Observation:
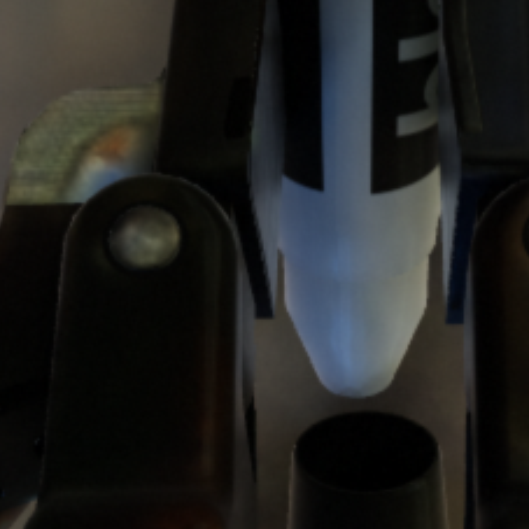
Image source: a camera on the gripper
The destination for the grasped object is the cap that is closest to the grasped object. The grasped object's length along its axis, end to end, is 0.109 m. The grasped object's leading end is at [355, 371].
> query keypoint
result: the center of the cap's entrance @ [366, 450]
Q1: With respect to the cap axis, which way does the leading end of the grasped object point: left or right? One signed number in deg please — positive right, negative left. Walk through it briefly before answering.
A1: Leading end at [355, 371]
30 mm back along its center line: [355, 131]
If it were straight, that would be at [349, 106]
The difference has a component of 5.4 px right
At about 10.44 px/mm, that's 5.4 / 10.44 = 0.5 mm
Its back end leans asin(0.5 / 30) = 1° that way, so its leading end points left
So: -1
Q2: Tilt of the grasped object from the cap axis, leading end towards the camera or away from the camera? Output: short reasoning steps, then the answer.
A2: If it were straight, the grasped object would be seen about 59° from end-on
It's seen about 48° from end-on
Its back end leans 59 - 48 = 11° towards the camera, so its leading end points away from the camera
So: away
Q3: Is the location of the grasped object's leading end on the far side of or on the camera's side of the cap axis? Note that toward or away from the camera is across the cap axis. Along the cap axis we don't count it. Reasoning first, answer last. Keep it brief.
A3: Leading end at [355, 371], cap at [366, 450]
Gap along the axis ≈ 8.0 mm
Pushed straight in, it lands at [357, 435]
Its miss has a component of 14.8 px away from the camera
Scale that way ≈ 5.32 px/mm
Offset = 14.8 / 5.32 = 2.8 mm
So: far side
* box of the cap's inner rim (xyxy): [297, 412, 435, 491]
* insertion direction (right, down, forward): [0.04, 0.91, 0.40]
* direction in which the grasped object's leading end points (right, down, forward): [0.02, 0.83, 0.56]
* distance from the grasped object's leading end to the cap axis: 2.9 mm
